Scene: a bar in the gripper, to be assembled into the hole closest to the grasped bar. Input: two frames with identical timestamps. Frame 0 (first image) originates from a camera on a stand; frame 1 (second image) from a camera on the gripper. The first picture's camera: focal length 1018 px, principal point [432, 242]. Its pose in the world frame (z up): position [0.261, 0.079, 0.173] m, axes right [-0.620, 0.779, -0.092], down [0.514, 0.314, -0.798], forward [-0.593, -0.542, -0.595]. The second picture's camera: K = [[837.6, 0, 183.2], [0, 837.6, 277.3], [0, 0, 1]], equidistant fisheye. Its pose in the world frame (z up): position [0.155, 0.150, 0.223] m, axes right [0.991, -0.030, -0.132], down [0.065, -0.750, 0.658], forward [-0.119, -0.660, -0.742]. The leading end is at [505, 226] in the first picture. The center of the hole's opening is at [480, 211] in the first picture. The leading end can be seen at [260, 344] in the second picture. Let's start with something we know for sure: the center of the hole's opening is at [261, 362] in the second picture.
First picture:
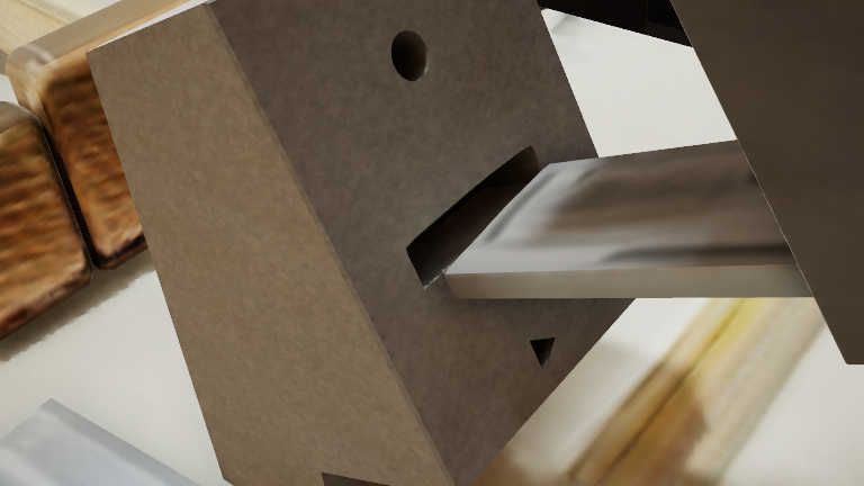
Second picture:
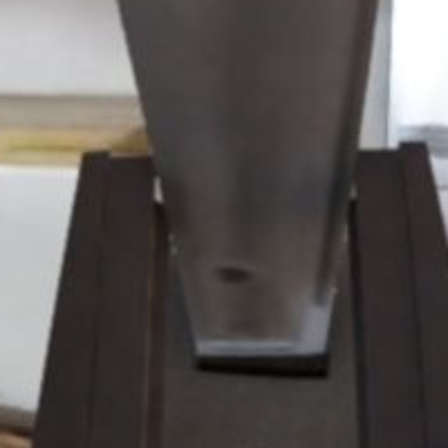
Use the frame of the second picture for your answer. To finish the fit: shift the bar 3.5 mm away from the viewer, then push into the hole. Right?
No. That move goes the wrong way. Roll the bar 5° clockwise, as seen from its rear end. Shift the bar 3.5 mm toward the viewer. Then push it straight in.
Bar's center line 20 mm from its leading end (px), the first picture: [600, 219]
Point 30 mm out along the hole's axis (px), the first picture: [626, 196]
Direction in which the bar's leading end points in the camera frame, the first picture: [-0.68, 0.04, 0.73]
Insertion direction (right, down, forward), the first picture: [-0.68, 0.05, 0.73]
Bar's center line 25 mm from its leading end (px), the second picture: [259, 307]
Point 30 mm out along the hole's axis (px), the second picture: [260, 319]
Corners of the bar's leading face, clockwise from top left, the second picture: [197, 336], [324, 334], [324, 353], [196, 354]
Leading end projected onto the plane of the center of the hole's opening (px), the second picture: [260, 349]
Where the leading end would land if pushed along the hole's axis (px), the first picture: [489, 227]
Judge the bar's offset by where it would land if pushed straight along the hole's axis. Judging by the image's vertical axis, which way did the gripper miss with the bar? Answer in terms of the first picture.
Down
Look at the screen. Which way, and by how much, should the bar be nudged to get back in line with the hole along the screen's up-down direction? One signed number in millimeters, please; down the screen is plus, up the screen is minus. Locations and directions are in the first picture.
-2.9 mm
